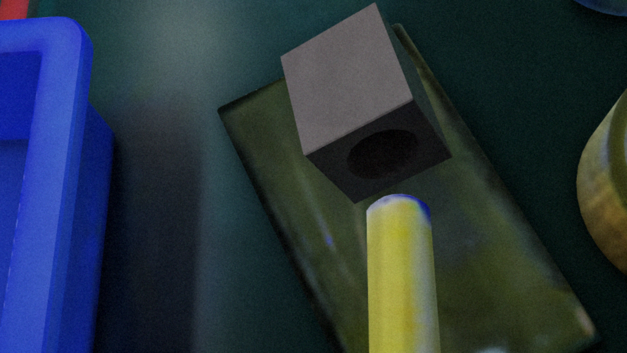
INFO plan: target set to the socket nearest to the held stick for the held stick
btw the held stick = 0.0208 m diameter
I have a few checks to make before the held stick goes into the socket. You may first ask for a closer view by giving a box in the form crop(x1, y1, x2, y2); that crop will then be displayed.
crop(250, 10, 580, 340)
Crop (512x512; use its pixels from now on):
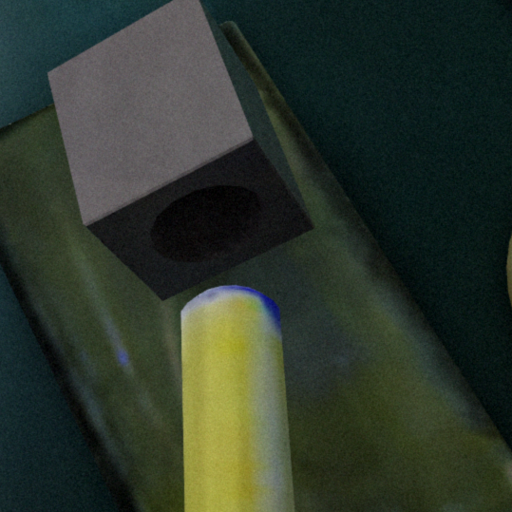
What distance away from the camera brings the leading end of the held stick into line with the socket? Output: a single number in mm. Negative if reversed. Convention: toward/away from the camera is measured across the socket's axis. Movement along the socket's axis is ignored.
-4
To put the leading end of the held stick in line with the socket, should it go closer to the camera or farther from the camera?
Closer
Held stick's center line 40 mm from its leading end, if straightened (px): [285, 469]
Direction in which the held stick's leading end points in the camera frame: [0.02, -0.86, 0.51]
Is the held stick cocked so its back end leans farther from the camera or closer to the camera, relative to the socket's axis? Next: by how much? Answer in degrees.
Farther, 3.2°
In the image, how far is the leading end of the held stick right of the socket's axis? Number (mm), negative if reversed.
-1
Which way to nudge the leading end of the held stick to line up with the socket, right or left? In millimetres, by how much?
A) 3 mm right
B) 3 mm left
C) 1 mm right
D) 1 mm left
C
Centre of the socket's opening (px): [208, 225]
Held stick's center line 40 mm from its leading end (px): [237, 482]
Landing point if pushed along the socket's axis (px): [207, 236]
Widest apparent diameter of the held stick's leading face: 83 px
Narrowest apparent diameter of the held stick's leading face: 39 px
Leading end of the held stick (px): [229, 301]
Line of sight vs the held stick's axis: 62.0°
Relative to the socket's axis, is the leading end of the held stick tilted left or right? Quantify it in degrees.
Right, 13.7°
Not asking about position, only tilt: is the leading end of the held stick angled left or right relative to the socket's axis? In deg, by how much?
Right, 13.7°
